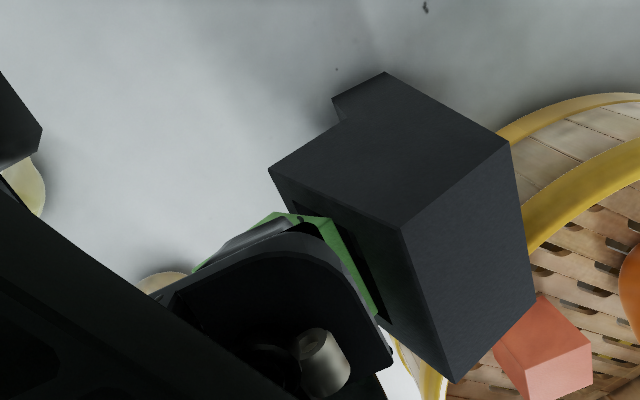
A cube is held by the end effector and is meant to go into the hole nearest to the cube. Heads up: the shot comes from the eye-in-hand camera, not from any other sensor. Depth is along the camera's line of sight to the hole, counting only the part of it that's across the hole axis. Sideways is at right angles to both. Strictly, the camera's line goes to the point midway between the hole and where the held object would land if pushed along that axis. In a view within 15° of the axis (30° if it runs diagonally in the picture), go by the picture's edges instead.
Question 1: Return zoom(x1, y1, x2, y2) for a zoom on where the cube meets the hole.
zoom(230, 150, 450, 370)
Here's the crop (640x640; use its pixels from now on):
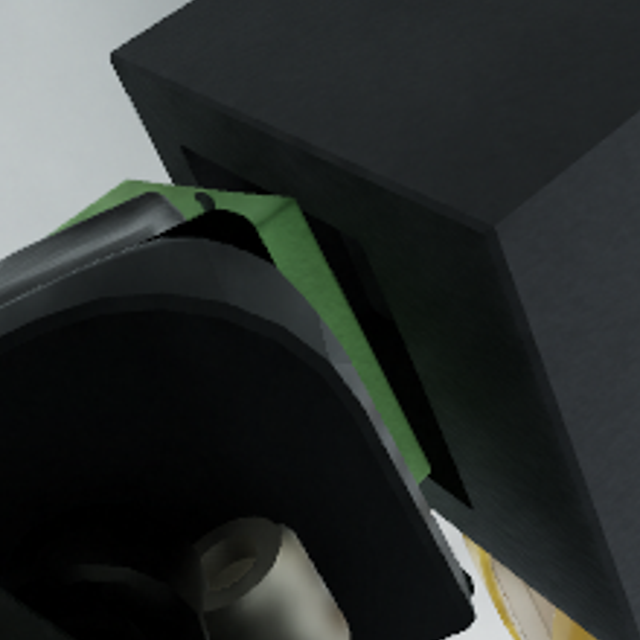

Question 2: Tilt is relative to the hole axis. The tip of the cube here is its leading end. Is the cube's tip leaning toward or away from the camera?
It's leaning away from the camera.

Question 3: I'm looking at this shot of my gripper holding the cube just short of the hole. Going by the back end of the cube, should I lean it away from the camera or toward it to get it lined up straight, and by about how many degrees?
Away from the camera, 8°

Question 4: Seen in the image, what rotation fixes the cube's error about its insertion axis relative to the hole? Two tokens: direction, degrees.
clockwise 10

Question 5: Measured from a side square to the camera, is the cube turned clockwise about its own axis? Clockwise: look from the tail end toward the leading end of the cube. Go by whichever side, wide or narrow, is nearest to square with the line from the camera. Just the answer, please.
Yes

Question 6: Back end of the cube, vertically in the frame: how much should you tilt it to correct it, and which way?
3°, up

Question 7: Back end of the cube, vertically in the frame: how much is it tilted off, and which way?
3°, down

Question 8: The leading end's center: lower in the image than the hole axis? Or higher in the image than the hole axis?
Higher

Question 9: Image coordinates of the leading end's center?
(274, 314)

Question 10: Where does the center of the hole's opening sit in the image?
(320, 320)

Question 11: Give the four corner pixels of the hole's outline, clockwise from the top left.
(175, 141), (360, 241), (478, 516), (292, 374)

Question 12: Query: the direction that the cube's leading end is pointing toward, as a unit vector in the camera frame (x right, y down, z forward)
[0.70, -0.54, 0.46]

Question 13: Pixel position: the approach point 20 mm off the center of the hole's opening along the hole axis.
(177, 431)

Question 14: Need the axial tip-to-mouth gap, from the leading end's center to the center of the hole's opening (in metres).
0.0038 m

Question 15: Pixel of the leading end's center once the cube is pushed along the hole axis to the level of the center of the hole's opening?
(300, 294)
